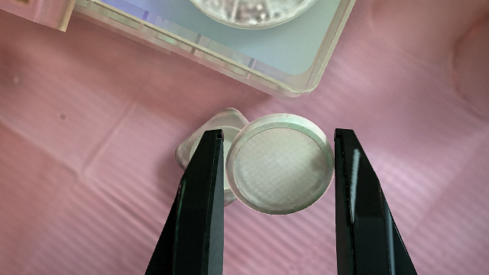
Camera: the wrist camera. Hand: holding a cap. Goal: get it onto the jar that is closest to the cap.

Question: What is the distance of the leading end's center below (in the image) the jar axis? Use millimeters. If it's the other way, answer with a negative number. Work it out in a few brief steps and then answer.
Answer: Leading end at [279, 161], jar at [222, 159]
Gap along the axis ≈ 31.4 mm
Pushed straight on, it lands at [280, 150]
Its miss has a component of 10.2 px toward the top of the picture
Scale that way ≈ 2.7 px/mm
Offset = 10.2 / 2.7 = 3.8 mm
Answer: -3.8
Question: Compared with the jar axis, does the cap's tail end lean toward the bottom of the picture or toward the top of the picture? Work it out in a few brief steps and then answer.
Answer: Leading end at [279, 161]
10 mm back along its center line: [279, 175]
If it were straight, that would be at [279, 166]
The difference has a component of 8.9 px toward the bottom of the picture
At about 3.6 px/mm, that's 8.9 / 3.6 = 2.5 mm
Its tail end leans asin(2.5 / 10) = 14° that way, so its leading end points toward the top of the picture
Answer: down
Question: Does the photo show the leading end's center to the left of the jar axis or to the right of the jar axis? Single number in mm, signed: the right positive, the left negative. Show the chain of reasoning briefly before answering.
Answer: Leading end at [279, 161], jar at [222, 159]
Gap along the axis ≈ 31.4 mm
Pushed straight on, it lands at [280, 150]
Its miss has a component of 57.2 px to the right
Scale that way ≈ 2.72 px/mm
Offset = 57.2 / 2.72 = 21.0 mm
Answer: 21.0
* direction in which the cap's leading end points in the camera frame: [0.07, -0.32, 0.94]
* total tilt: 14 deg
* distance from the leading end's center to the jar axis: 21.4 mm
